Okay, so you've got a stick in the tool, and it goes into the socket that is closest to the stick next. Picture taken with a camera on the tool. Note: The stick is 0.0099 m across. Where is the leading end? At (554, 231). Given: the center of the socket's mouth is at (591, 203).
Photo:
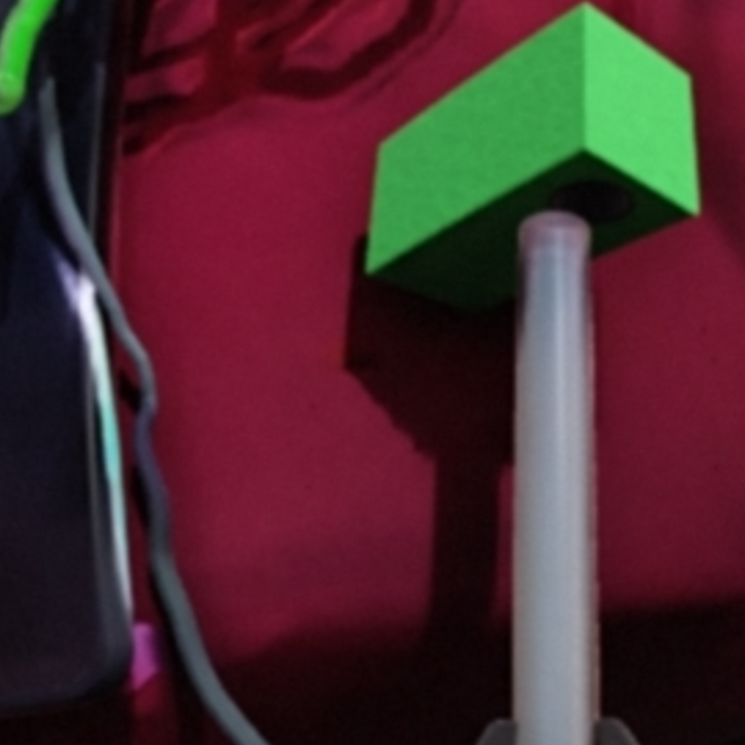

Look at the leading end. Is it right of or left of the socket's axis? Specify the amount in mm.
left, 5.2 mm
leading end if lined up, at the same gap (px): (591, 225)
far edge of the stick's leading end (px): (554, 250)
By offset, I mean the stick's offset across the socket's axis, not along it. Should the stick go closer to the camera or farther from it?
Closer
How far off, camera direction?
1.7 mm too far from the camera.
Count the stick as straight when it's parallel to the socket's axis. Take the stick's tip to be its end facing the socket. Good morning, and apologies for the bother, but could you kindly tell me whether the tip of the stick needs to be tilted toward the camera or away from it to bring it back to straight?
Toward
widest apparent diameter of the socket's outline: 75 px
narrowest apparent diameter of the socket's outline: 39 px
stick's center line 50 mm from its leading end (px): (555, 578)
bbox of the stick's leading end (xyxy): [518, 211, 589, 250]
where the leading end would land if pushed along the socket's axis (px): (554, 209)
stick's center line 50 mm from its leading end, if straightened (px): (550, 584)
